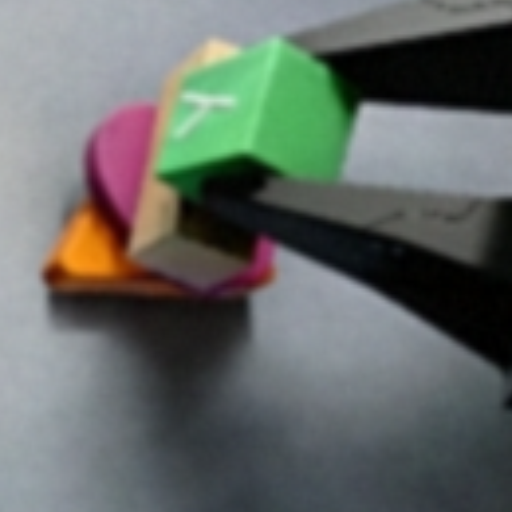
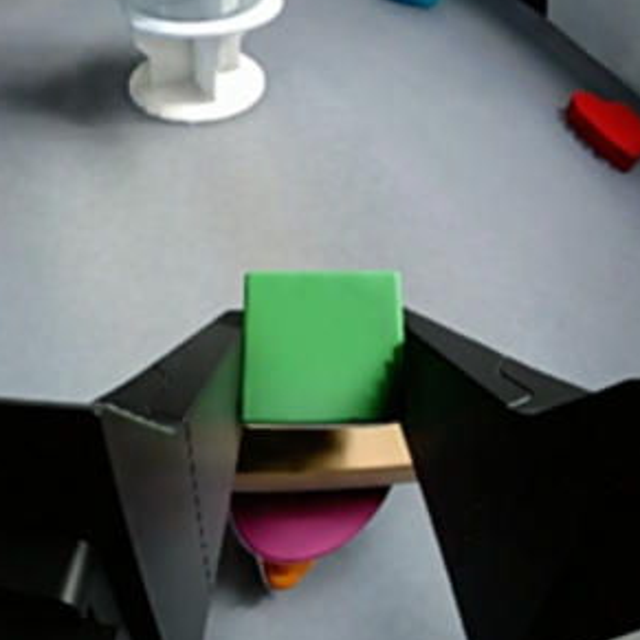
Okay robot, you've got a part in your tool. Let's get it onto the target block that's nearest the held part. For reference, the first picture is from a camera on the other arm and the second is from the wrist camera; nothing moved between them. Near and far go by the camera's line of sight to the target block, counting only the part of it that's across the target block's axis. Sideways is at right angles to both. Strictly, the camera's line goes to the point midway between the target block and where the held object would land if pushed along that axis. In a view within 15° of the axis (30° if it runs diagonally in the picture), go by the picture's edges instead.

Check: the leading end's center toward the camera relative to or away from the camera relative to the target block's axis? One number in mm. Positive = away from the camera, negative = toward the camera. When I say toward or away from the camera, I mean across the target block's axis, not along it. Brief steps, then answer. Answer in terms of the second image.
The second image: leading end at (314, 366), target block at (346, 424)
The first image: leading end at (208, 149), target block at (233, 149)
Let g be the gap along the axis, d the offset away from the second image's camera, and s the offset to the right in the second image
s ≈ -12.0 mm
In the second image it looks 7.9 mm out along the axis: 0.38 g + 0.92 d + 0.12 s = 7.9
In the first image it looks -4.2 mm out along the axis: 0.65 g - 0.18 d + 0.74 s = -4.2
Solving: g = 9.0 mm, d = 6.4 mm
=> 6.4
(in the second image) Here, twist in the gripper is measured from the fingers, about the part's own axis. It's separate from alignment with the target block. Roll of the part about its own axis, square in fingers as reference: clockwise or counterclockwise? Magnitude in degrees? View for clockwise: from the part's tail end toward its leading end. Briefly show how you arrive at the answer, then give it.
Across its leading end, its midline runs from (248, 365) to (378, 366)
Square in the fingers, that would run from (248, 367) to (378, 364)
So it's rolled about 2° clockwise
=> clockwise, 2 deg
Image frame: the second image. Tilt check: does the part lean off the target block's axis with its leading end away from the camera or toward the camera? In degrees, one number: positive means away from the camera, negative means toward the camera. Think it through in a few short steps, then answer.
If it were straight, the part would be seen about 27° from end-on
It's seen about 9° from end-on
Its tail end leans 27 - 9 = 18° toward the camera, so its leading end points away from the camera
=> 18
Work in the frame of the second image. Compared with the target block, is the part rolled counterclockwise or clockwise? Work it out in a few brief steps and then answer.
Across its leading end, its midline runs from (248, 365) to (378, 366)
Matched to the target block, that would run from (248, 368) to (378, 363)
So it's rolled about 2° clockwise
=> clockwise
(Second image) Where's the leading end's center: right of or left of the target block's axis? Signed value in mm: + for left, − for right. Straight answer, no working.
12.0
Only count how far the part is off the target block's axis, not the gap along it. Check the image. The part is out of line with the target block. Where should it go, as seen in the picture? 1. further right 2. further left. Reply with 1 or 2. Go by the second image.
1
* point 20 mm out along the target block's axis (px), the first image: (287, 113)
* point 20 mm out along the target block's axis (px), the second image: (365, 391)
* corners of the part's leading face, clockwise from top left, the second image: (250, 305), (377, 305), (380, 427), (247, 428)
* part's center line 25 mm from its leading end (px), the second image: (322, 346)
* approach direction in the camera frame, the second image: [-0.07, 0.62, 0.78]
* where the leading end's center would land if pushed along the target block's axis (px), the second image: (309, 382)
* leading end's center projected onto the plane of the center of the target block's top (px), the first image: (187, 164)
